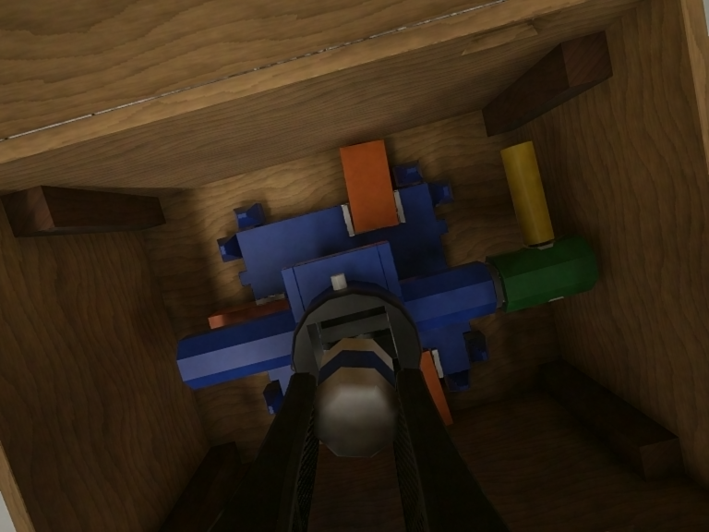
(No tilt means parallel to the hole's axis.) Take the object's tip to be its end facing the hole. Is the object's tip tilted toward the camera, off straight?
Yes.
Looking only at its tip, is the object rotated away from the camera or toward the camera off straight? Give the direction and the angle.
Toward the camera, 9°
